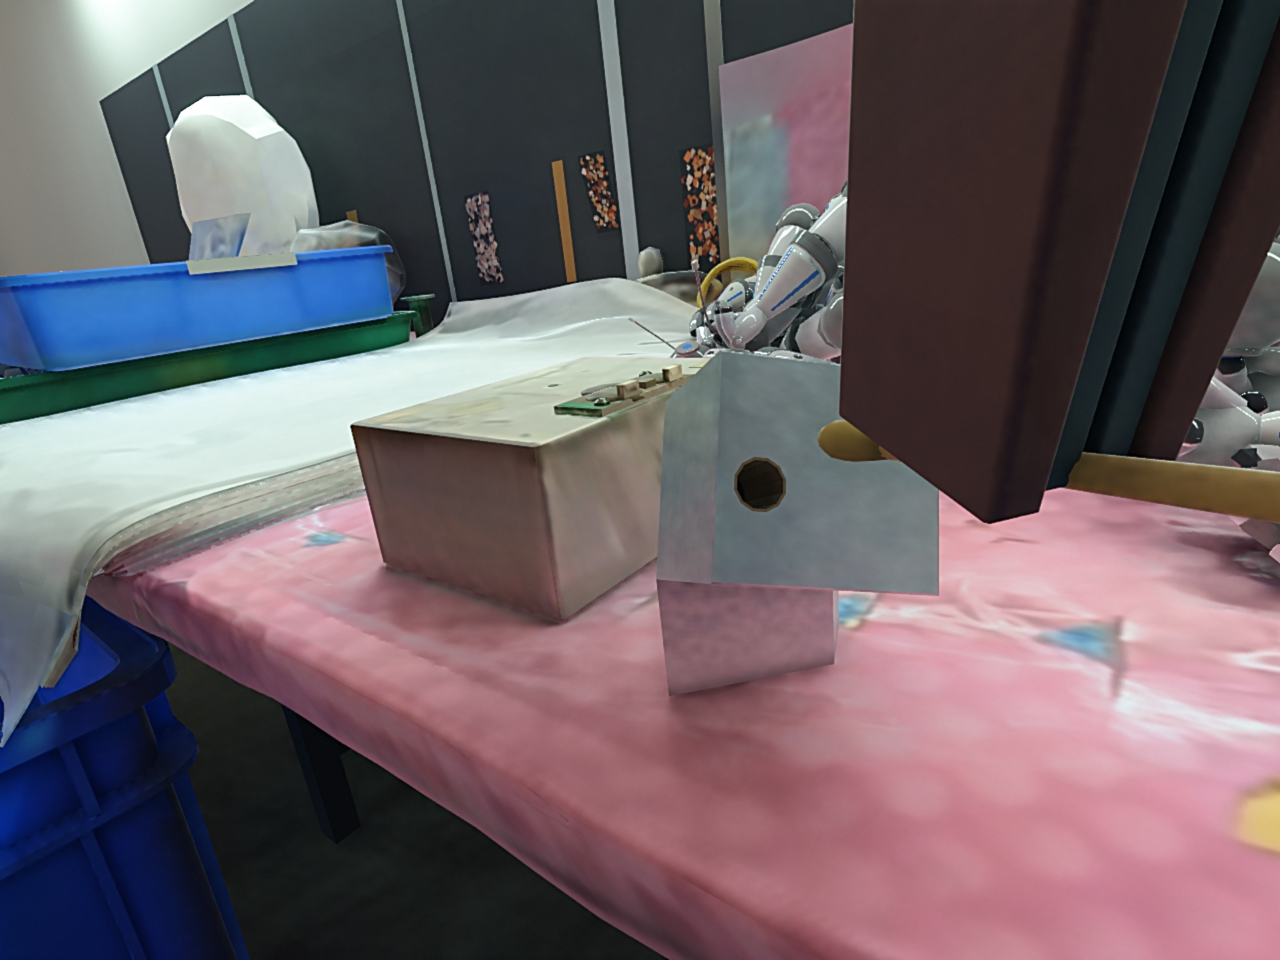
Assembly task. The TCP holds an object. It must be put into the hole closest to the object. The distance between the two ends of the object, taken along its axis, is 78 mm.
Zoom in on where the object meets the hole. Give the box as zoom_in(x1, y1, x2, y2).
zoom_in(600, 320, 900, 620)
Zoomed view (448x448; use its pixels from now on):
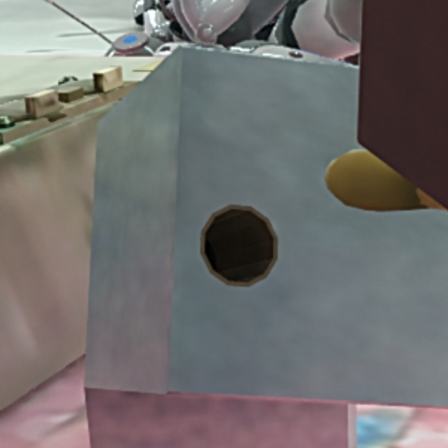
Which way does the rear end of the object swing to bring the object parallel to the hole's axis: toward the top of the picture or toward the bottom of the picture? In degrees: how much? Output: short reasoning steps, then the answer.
Leading end at [337, 175]
10 mm back along its center line: [406, 184]
If it were straight, that would be at [400, 151]
The difference has a component of 33.5 px toward the bottom of the picture
At about 13.73 px/mm, that's 33.5 / 13.73 = 2.4 mm
Its rear end leans asin(2.4 / 10) = 14° that way, so its leading end points toward the top of the picture
So: Up, 14°
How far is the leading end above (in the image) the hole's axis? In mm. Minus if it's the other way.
+3.3
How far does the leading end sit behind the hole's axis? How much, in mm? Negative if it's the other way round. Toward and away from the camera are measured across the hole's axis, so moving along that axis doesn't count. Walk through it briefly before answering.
Leading end at [337, 175], hole at [239, 245]
Gap along the axis ≈ 33.8 mm
Pushed straight in, it lands at [199, 228]
Its miss has a component of 31.7 px toward the viewer
Scale that way ≈ 8.25 px/mm
Offset = 31.7 / 8.25 = 3.8 mm
So: -3.8
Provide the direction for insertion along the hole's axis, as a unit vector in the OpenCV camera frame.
[-0.20, 0.12, 0.97]
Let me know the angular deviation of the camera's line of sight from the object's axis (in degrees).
30°
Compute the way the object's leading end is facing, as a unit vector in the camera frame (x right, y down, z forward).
[-0.25, -0.12, 0.96]
